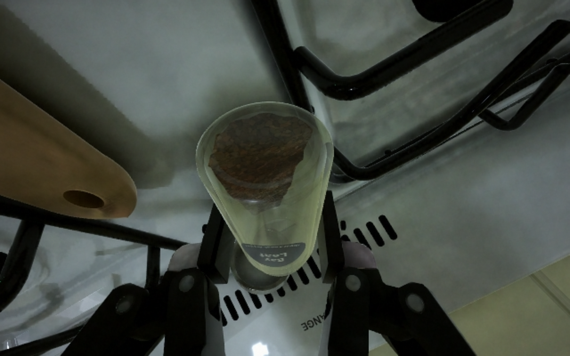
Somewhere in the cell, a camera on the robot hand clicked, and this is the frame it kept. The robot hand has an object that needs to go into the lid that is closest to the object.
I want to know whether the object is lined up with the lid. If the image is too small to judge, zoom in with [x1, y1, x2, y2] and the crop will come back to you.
[130, 90, 380, 340]
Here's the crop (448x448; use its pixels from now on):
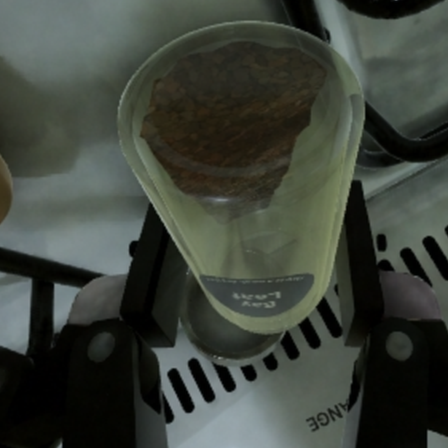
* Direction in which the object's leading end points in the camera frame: [0.04, 0.58, 0.81]
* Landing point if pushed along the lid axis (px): (266, 292)
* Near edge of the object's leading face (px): (269, 334)
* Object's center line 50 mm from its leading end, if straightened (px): (274, 205)
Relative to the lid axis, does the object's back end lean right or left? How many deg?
Left, 5 degrees
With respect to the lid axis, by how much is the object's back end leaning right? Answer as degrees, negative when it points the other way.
-5
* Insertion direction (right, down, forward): [-0.05, 0.60, 0.80]
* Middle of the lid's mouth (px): (235, 297)
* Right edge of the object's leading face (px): (321, 273)
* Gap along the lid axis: 17.0 mm
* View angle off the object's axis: 19 degrees
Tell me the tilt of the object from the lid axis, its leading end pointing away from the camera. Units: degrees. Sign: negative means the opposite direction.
1
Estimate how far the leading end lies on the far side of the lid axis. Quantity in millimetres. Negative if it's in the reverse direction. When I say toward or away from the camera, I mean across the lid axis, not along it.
1.6
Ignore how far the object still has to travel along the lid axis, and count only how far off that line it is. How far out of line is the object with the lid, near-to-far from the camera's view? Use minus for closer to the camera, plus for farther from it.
+1.6 mm
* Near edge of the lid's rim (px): (234, 353)
